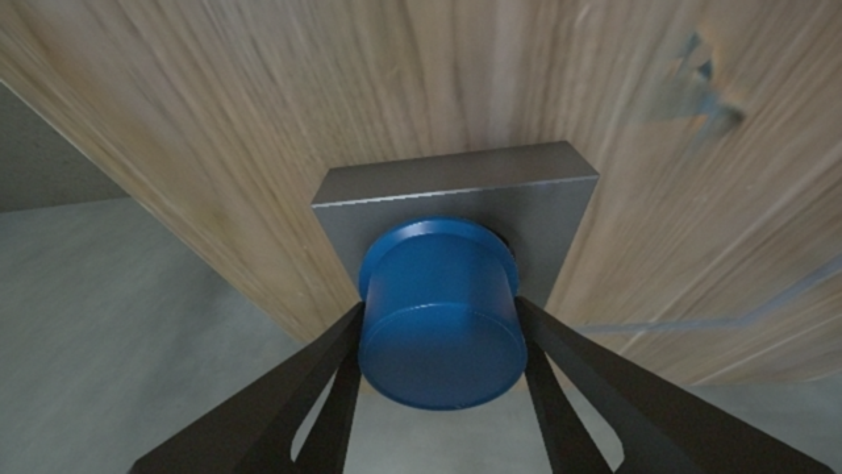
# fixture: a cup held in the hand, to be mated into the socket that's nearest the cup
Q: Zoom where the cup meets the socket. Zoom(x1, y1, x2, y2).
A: zoom(270, 90, 590, 410)
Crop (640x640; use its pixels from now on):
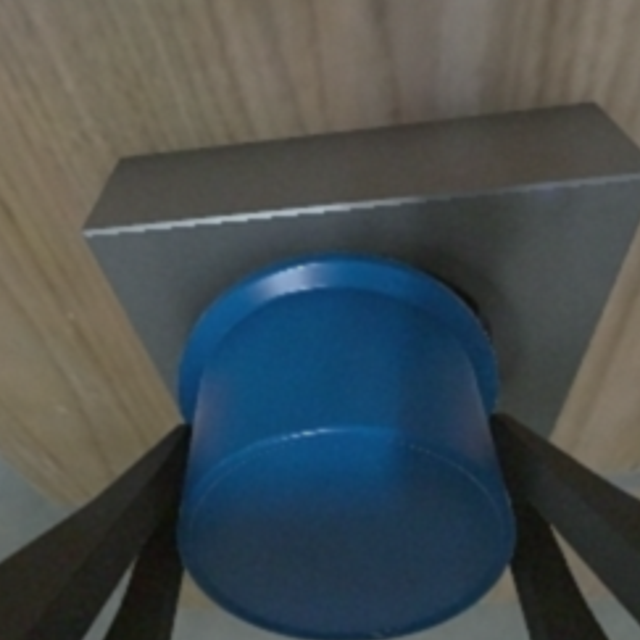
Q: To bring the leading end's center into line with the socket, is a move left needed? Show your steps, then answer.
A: Leading end at (335, 392), socket at (348, 366)
Gap along the axis ≈ 13.7 mm
Pushed straight in, it lands at (333, 351)
Its miss has a component of 13.8 px left
Scale that way ≈ 3.46 px/mm
Offset = 13.8 / 3.46 = 4.0 mm
So: No
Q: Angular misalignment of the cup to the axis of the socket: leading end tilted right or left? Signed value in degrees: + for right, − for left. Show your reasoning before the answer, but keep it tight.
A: Leading end at (335, 392)
30 mm back along its center line: (340, 484)
If it were straight, that would be at (340, 505)
The difference has a component of 1.4 px right
At about 4.6 px/mm, that's 1.4 / 4.6 = 0.3 mm
Its tail end leans asin(0.3 / 30) = 1° that way, so its leading end points left
So: -1
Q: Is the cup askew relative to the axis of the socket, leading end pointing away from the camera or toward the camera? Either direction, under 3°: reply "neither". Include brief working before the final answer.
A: If it were straight, the cup would be seen about 55° from end-on
It's seen about 40° from end-on
Its tail end leans 55 - 40 = 15° toward the camera, so its leading end points away from the camera
So: Away
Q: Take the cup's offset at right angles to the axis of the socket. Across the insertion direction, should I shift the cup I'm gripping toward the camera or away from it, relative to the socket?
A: I should shift it away from the camera.
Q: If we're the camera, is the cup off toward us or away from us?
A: toward us
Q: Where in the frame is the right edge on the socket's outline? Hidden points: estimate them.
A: (491, 359)
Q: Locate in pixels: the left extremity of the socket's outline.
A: (210, 373)
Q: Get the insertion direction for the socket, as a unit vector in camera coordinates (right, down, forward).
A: [0.01, -0.70, 0.71]
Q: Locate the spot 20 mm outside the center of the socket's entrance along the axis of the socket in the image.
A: (352, 427)
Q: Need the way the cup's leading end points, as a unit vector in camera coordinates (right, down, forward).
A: [0.02, -0.48, 0.88]
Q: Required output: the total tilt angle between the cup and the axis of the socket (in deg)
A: 16
